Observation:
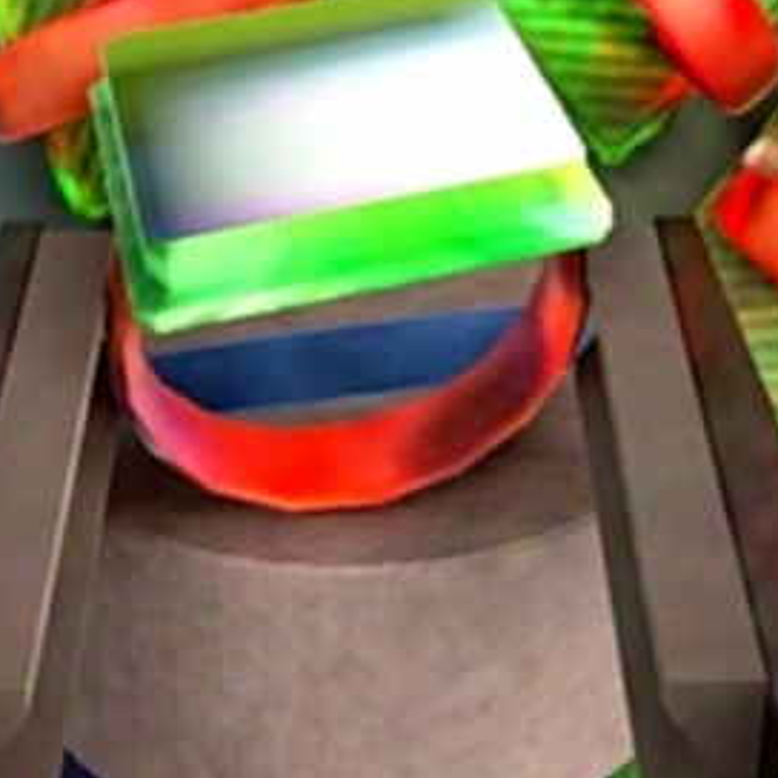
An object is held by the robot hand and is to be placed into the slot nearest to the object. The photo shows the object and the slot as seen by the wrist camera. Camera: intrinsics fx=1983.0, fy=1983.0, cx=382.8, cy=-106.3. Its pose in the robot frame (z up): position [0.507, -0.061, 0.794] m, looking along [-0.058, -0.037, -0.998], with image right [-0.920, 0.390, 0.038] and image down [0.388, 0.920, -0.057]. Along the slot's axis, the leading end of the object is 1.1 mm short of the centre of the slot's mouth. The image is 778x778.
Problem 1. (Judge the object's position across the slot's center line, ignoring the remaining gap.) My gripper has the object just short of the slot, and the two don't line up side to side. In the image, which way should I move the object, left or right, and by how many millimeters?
Left, 1 mm
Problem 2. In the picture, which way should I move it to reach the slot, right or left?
left
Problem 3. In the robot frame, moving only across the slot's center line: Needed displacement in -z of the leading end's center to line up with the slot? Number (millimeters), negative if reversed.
24
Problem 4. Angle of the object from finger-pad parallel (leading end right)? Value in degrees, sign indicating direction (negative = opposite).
4
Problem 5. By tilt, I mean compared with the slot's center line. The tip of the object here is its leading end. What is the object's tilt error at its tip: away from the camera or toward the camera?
The tip is off by 9° away from the camera.
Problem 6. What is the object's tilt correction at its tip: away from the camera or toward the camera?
The tip needs 9° toward the camera.
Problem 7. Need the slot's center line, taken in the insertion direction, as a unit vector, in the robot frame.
[0.35, 0.87, -0.34]
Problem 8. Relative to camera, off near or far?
Near
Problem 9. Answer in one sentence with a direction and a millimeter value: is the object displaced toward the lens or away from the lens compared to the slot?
It is displaced 26 mm toward the lens.
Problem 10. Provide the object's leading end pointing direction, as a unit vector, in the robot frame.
[0.25, 0.84, -0.49]
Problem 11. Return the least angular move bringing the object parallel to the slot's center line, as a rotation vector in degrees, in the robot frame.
[8, -5, -4]
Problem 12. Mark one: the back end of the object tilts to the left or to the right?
left
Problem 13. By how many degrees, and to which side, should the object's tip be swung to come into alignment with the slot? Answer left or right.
4 degrees, left
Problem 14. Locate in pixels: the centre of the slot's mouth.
[354, 360]
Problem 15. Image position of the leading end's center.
[366, 474]
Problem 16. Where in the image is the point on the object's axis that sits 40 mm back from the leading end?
[334, 161]
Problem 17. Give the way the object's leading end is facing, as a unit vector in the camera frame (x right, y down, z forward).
[0.07, 0.90, 0.44]
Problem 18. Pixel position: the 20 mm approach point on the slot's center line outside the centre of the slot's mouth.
[352, 207]
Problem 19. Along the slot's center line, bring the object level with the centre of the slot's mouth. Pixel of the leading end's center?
[366, 483]
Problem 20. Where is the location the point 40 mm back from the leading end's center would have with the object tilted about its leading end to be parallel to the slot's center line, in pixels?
[362, 128]
